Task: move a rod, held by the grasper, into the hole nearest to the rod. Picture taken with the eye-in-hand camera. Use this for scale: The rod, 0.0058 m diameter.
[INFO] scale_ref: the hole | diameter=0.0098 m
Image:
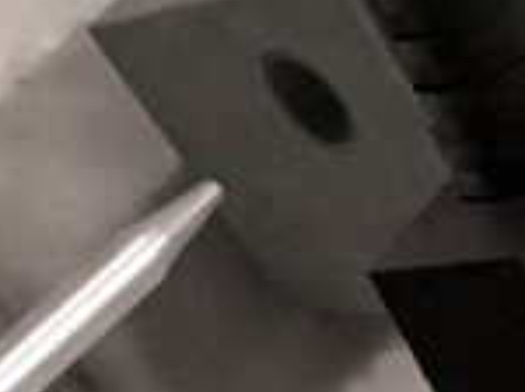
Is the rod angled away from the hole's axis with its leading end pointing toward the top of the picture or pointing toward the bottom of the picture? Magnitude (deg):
1° down

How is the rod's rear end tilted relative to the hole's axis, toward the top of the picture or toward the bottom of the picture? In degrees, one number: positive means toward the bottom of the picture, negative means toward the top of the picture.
-1

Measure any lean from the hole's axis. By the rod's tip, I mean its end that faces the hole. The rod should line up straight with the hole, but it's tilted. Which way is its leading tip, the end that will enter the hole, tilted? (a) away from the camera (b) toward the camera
a

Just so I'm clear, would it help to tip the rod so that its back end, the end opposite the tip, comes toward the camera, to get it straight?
No
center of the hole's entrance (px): [309, 101]
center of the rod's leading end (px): [213, 189]
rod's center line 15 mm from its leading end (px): [99, 293]
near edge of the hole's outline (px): [327, 85]
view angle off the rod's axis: 62°
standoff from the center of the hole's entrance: 0.012 m
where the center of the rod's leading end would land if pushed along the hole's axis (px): [308, 99]
